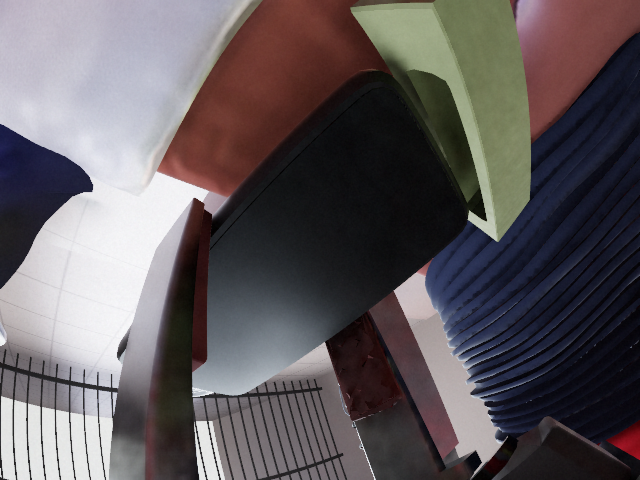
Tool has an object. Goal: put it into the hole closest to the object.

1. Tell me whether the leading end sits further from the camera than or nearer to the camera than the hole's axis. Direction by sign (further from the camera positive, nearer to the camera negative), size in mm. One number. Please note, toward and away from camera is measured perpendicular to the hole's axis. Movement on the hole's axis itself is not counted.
-4
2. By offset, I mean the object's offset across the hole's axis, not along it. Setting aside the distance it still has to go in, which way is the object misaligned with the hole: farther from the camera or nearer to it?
Nearer
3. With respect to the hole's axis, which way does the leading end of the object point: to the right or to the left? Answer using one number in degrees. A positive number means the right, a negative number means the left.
7
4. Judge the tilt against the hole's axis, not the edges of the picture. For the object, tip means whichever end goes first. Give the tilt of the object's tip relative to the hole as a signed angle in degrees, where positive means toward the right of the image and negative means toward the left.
+7°
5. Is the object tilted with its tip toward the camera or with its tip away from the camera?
It's tilted 5° with its tip toward the camera.
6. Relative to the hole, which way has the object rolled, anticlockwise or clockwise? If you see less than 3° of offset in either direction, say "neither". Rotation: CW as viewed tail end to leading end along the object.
Anticlockwise
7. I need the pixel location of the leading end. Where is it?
[439, 151]
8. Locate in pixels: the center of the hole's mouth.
[460, 163]
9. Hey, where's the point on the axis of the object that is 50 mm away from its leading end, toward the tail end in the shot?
[316, 261]
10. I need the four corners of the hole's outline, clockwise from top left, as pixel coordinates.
[403, 67], [445, 76], [487, 223], [465, 207]
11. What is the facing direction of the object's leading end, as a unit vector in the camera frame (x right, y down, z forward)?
[0.72, -0.65, -0.26]
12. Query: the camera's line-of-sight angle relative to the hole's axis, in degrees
68°
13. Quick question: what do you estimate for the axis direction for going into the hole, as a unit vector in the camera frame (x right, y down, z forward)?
[0.66, -0.73, -0.15]
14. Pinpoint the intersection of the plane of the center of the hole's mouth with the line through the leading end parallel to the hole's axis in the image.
[446, 143]
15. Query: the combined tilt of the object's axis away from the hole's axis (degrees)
8°
